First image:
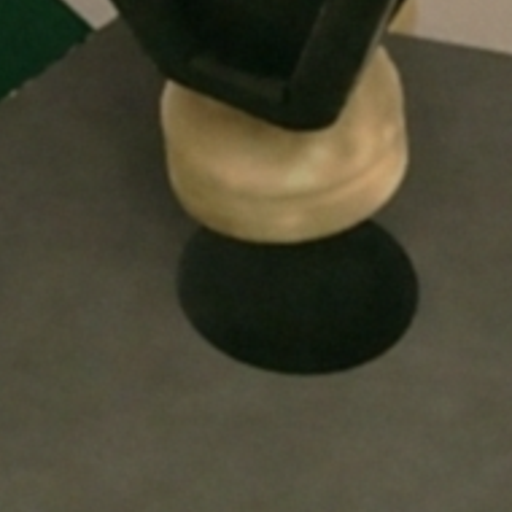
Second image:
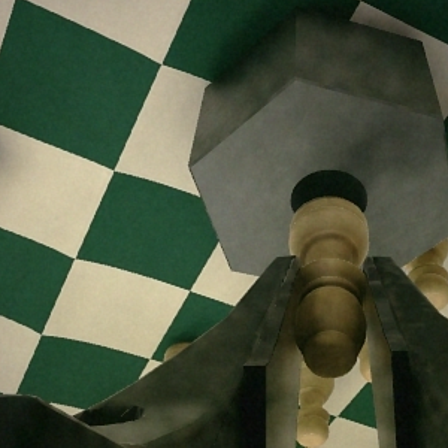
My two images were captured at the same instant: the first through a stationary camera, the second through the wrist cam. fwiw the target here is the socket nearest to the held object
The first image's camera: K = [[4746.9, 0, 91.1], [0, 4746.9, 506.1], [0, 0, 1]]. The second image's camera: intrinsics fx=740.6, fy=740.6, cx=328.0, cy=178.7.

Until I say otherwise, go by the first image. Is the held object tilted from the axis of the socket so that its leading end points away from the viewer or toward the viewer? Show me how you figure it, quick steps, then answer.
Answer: Leading end at x=288, y=164
10 mm back along its center line: x=276, y=58
If it were straight, that would be at x=299, y=63
The difference has a component of 3.6 px away from the viewer
At about 10.01 px/mm, that's 3.6 / 10.01 = 0.4 mm
Its tail end leans asin(0.4 / 10) = 2° that way, so its leading end points toward the viewer
Final answer: toward

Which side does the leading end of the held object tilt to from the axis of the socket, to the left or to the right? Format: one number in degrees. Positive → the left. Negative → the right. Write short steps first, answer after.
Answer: Leading end at x=288, y=164
10 mm back along its center line: x=276, y=58
If it were straight, that would be at x=299, y=63
The difference has a component of 23.5 px to the left
At about 14.37 px/mm, that's 23.5 / 14.37 = 1.6 mm
Its tail end leans asin(1.6 / 10) = 9° that way, so its leading end points to the right
Final answer: -9

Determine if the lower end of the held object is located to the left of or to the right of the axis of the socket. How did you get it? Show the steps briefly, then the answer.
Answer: Leading end at x=288, y=164, socket at x=297, y=284
Gap along the axis ≈ 12.1 mm
Pushed straight in, it lands at x=274, y=280
Its miss has a component of 23.1 px to the left
Scale that way ≈ 13.69 px/mm
Offset = 23.1 / 13.69 = 1.7 mm
Final answer: left
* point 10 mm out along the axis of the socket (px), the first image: x=308, y=189
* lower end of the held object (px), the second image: x=328, y=229
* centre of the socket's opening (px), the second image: x=329, y=200
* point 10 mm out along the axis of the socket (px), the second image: x=330, y=229
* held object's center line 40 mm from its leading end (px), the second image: x=330, y=352
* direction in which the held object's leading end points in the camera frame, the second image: [-0.01, -0.46, 0.89]
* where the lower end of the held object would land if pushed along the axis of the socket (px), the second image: x=327, y=195

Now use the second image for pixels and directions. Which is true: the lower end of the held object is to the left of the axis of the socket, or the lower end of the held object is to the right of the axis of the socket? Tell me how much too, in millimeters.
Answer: left, 0.3 mm
